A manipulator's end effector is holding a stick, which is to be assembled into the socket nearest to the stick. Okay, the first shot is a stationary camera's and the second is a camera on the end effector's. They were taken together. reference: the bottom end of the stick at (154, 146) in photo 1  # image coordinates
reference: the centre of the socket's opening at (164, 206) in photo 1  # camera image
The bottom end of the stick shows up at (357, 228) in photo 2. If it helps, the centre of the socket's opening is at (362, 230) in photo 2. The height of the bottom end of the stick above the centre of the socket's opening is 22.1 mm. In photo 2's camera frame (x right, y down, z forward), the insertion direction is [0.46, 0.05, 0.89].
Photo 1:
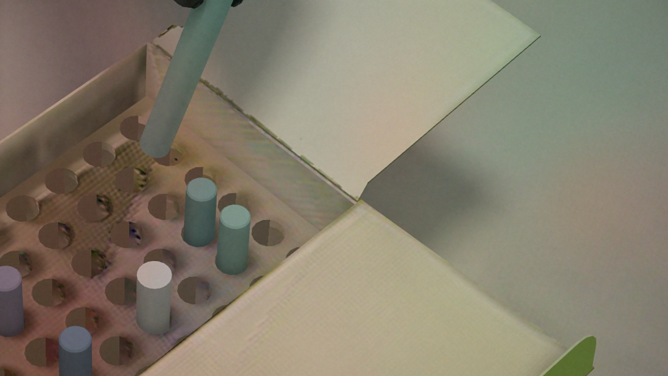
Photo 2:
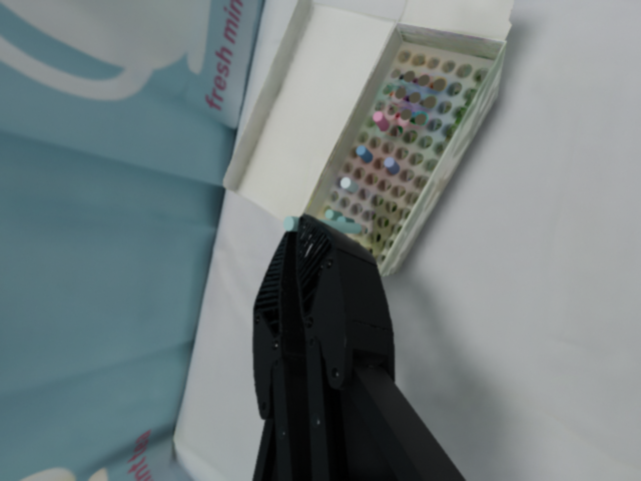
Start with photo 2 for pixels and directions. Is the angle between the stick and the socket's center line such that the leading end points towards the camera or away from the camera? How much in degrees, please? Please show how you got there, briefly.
Leading end at (357, 228)
50 mm back along its center line: (312, 225)
If it were straight, that would be at (328, 221)
The difference has a component of 15.4 px away from the camera
At about 1.46 px/mm, that's 15.4 / 1.46 = 10.5 mm
Its tail end leans asin(10.5 / 50) = 12° that way, so its leading end points towards the camera
So: 12 degrees towards

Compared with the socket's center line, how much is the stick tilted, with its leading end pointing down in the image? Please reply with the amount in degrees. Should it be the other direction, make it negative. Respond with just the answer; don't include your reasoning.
-5

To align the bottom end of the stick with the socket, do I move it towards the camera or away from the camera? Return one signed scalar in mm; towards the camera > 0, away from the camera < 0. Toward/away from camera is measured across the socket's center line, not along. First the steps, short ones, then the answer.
Photo 2: leading end at (357, 228), socket at (362, 230)
Photo 1: leading end at (154, 146), socket at (164, 206)
Let g be the gap along the axis, d the offset away from photo 2's camera, and s the offset downward in photo 2
s ≈ -0.2 mm
In photo 2 it looks 4.0 mm out along the axis: 0.33 g + 0.94 d = 4.0
In photo 1 it looks 15.2 mm out along the axis: 0.63 g - 0.38 d + 0.68 s = 15.2
Solving: g = 22.2 mm, d = -3.5 mm
So: -3.5
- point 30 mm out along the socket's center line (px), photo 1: (167, 131)
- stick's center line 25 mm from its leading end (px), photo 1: (179, 85)
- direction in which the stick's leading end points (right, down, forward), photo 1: [-0.31, 0.59, 0.74]
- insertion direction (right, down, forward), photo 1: [-0.08, 0.64, 0.77]
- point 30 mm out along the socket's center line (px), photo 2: (349, 226)
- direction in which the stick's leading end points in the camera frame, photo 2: [0.65, 0.01, 0.76]
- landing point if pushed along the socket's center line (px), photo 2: (366, 230)
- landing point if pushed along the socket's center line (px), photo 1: (152, 201)

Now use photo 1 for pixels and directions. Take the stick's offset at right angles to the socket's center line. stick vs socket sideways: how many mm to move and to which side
3.2 mm, right

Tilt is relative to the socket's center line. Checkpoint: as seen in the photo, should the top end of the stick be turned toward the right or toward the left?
left

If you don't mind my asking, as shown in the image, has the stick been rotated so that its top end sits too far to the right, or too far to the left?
Its top end sits 13° too far to the right.
